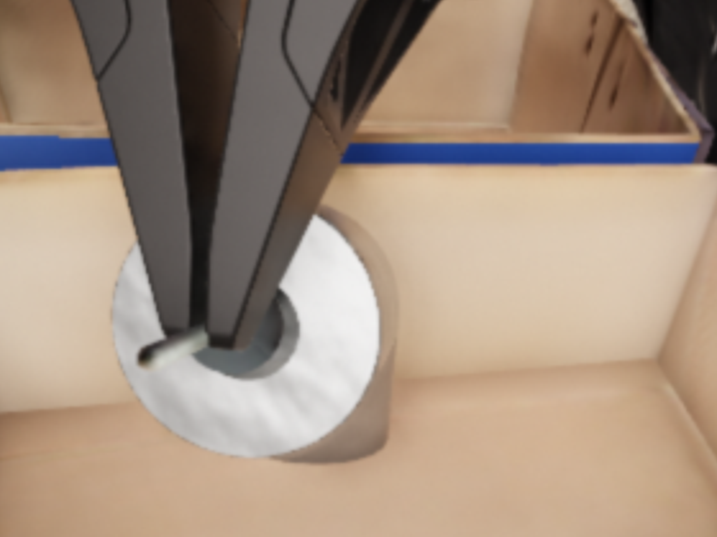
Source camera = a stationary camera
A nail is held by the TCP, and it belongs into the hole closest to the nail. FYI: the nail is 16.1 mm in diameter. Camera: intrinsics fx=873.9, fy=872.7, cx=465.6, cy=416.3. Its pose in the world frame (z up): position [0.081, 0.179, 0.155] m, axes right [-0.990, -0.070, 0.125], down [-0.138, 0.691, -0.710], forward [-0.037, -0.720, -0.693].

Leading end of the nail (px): x=233, y=322
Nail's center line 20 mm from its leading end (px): x=196, y=339
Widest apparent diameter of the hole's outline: 109 px
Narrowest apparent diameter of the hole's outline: 104 px
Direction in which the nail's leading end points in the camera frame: [-0.01, -0.22, 0.98]
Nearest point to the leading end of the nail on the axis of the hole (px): x=242, y=330
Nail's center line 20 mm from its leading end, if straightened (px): x=196, y=337
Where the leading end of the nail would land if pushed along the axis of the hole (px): x=237, y=321
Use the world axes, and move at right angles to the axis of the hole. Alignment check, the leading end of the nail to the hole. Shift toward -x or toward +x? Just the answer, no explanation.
-x
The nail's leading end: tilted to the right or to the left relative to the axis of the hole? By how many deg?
0.0°
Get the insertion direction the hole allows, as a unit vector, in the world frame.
[0.00, -0.85, -0.53]
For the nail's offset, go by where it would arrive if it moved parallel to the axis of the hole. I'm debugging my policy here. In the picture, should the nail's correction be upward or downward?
Downward
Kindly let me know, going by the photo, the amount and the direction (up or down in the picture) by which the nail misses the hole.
Up, 1.2 mm
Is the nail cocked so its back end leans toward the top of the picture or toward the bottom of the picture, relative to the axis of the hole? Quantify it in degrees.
Down, 0.7°
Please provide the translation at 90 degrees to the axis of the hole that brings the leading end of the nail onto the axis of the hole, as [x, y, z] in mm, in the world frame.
[-1.4, 0.5, -0.8]
